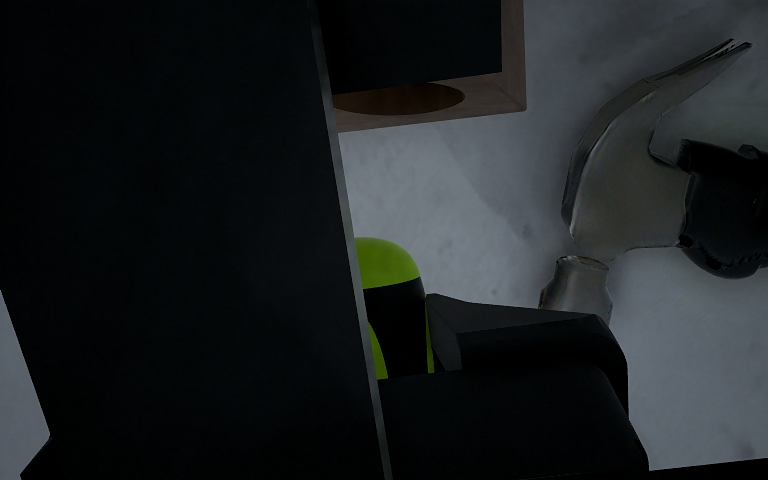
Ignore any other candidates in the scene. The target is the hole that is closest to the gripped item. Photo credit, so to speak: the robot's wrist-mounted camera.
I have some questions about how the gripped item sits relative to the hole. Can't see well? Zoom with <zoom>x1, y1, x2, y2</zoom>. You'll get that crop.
<zoom>140, 0, 490, 350</zoom>
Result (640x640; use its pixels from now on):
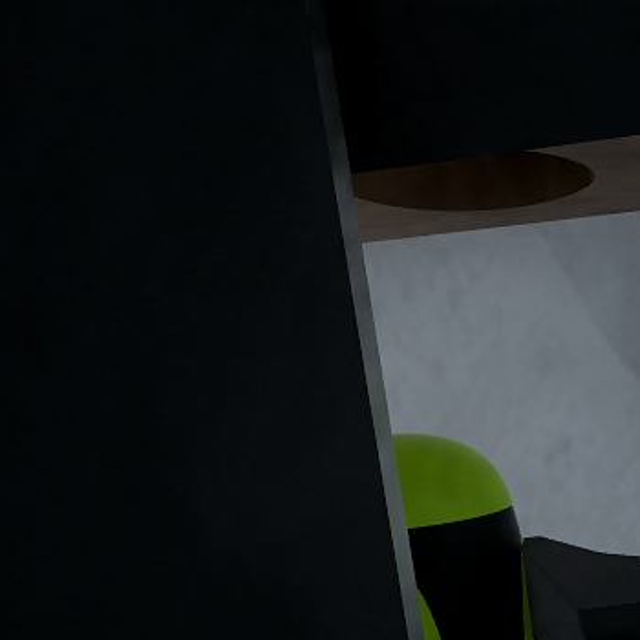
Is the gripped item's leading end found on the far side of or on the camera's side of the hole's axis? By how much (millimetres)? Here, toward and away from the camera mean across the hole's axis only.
Far side, 4.0 mm
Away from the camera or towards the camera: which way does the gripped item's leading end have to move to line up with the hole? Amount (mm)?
Towards, 4.0 mm
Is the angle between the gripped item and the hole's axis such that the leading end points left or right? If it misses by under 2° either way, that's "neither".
Left
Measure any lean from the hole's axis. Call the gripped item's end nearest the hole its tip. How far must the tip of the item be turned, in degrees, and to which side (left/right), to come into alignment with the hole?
5 degrees, right
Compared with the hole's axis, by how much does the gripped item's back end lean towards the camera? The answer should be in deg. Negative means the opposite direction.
-8
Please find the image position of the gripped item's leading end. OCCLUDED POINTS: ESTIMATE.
[395, 433]
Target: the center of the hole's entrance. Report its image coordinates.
[467, 182]
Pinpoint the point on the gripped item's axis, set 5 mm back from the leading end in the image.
[400, 475]
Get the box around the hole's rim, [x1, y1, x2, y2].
[340, 147, 593, 211]
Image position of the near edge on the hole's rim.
[470, 147]
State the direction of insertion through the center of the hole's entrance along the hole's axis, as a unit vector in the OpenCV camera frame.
[-0.02, -1.00, 0.07]
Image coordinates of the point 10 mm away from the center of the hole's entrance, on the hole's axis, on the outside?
[469, 267]
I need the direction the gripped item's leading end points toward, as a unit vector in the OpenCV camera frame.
[-0.11, -0.99, -0.08]
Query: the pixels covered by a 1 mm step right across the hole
8.6
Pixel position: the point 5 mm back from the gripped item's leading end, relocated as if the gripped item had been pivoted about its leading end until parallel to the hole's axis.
[396, 476]
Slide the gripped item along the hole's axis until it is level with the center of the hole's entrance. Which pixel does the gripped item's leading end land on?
[391, 192]
